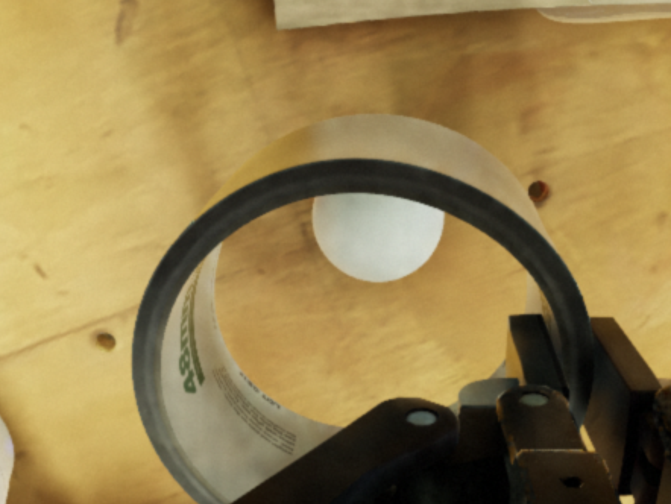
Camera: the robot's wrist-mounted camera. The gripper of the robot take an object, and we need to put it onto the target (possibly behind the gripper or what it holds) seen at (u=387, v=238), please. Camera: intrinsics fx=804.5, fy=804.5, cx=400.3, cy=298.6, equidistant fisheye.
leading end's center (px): (366, 292)
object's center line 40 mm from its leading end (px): (355, 366)
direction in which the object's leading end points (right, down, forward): [0.02, -0.38, 0.92]
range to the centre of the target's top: 22.6 cm
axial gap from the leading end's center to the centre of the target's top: 29 mm
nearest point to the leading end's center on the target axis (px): (405, 279)
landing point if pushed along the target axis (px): (353, 249)

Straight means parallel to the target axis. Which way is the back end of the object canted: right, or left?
It's canted left.

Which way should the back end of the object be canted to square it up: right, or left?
It should be canted right.

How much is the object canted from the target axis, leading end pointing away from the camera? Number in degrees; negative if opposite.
6

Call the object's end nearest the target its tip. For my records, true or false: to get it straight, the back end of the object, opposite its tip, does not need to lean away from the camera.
False
